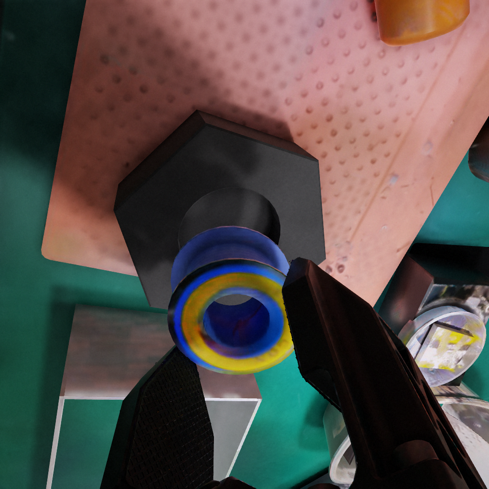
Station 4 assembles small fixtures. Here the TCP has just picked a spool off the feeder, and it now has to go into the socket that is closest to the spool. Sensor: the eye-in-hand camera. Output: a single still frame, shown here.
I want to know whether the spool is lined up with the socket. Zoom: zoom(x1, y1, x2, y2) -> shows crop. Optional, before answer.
zoom(160, 130, 410, 380)
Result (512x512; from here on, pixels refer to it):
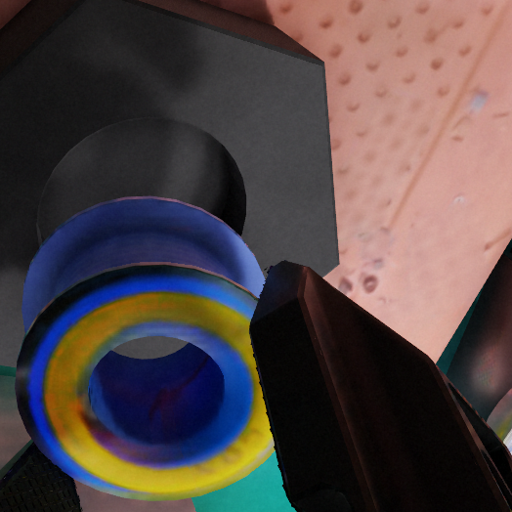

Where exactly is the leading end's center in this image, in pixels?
(145, 309)

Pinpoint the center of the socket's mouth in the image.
(144, 220)

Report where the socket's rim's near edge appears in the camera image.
(109, 124)

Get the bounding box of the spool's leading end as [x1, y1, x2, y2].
[22, 196, 268, 407]

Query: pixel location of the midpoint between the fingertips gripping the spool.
(154, 364)

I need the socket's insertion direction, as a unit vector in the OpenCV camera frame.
[-0.21, -0.46, 0.86]

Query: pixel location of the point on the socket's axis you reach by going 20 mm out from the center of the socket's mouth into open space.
(164, 269)

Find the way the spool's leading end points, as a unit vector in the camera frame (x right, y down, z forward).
[0.01, -0.46, 0.89]

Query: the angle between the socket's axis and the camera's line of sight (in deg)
29 deg

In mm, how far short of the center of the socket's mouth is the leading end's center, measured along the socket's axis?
28 mm

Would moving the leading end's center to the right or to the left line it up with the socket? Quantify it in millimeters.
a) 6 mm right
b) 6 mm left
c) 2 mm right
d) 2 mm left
a

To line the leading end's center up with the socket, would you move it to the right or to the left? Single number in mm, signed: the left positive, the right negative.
-6

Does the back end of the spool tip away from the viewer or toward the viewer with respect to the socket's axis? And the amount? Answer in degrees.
toward, 5 deg

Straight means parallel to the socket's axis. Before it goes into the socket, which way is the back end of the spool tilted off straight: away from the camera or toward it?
The back end is tilted 5° toward the camera.

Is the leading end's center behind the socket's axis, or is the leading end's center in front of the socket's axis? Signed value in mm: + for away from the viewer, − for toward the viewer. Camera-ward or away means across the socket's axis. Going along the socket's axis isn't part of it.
+1

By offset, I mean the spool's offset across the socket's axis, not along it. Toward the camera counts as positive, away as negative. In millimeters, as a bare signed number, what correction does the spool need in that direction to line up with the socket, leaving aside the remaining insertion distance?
1
